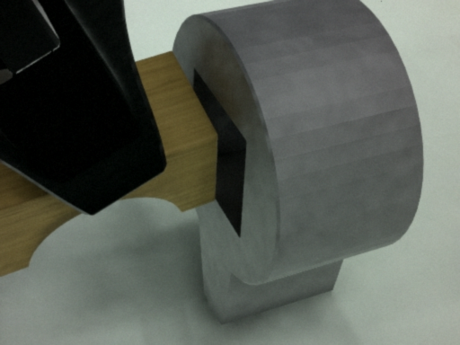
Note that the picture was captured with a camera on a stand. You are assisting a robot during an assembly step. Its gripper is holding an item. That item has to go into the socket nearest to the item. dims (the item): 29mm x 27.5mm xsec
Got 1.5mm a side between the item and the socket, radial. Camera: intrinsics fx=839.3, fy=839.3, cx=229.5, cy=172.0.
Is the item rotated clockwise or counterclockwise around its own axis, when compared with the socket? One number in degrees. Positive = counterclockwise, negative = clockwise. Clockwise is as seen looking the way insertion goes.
-14.1

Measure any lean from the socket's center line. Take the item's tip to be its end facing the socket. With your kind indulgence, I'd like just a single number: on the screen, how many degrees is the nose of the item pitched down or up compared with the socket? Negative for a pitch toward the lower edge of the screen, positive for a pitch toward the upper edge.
+5.2°

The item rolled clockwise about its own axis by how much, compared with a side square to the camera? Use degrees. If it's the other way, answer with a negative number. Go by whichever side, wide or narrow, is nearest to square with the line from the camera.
-35.3

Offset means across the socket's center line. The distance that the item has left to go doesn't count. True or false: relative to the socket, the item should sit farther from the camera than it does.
False

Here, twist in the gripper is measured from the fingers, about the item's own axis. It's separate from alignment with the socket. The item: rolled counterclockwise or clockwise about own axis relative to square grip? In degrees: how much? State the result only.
14.2 degrees clockwise

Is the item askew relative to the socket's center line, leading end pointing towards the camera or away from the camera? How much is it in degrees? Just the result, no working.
3.9 degrees towards

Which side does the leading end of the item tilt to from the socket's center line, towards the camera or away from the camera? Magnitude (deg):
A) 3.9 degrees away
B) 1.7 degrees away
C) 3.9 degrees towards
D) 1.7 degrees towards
C

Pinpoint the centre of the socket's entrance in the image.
(216, 152)

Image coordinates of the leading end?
(194, 126)

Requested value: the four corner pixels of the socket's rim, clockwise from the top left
(193, 66), (246, 141), (240, 239), (192, 161)

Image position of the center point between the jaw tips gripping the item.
(103, 133)

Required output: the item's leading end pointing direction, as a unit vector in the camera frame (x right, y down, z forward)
[0.91, -0.32, 0.26]

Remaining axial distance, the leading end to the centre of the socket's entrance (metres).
0.003 m

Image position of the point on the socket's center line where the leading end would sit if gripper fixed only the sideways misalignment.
(206, 154)

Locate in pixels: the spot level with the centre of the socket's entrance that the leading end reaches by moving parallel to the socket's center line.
(204, 124)
